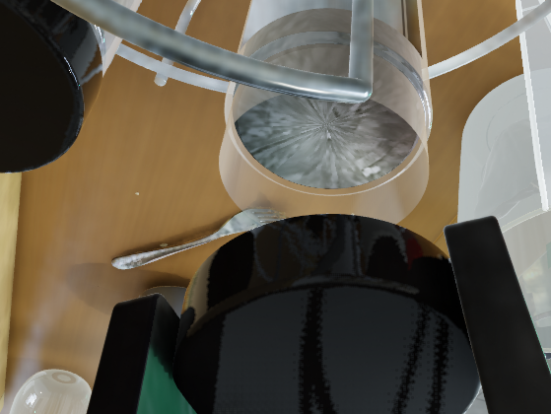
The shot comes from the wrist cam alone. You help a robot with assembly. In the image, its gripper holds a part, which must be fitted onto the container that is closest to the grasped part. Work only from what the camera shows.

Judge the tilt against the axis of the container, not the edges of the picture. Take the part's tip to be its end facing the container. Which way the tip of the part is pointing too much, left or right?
It points too much to the left.
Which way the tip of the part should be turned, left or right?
It should be turned to the right.
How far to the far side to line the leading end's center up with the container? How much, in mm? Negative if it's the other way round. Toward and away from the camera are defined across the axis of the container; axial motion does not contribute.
-1.4
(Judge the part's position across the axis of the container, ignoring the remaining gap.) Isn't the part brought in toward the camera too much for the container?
No
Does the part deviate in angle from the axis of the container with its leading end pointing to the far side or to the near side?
far side
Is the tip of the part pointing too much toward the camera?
No
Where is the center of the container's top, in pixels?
(326, 126)
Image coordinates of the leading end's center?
(325, 320)
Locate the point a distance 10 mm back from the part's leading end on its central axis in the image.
(328, 373)
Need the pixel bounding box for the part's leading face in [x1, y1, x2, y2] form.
[183, 212, 467, 401]
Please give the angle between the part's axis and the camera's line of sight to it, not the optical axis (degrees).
50
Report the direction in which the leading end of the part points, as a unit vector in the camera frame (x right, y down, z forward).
[-0.02, -0.63, 0.78]
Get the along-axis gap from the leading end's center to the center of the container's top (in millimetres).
45.7
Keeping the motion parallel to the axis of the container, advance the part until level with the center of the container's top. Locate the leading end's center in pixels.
(336, 132)
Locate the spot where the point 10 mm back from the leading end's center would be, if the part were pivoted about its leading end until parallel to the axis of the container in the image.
(322, 378)
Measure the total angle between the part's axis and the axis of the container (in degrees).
9
